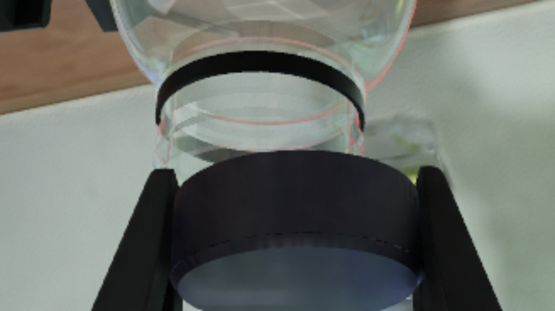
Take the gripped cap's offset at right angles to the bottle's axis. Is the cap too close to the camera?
Yes.

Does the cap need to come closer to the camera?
No.

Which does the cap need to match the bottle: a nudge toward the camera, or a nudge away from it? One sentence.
It needs a nudge away from the camera.

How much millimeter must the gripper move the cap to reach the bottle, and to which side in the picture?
6.6 mm to the left

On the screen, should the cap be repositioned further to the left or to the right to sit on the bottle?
It should be repositioned further to the left.

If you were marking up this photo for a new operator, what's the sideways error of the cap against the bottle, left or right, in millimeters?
Right, 6.6 mm
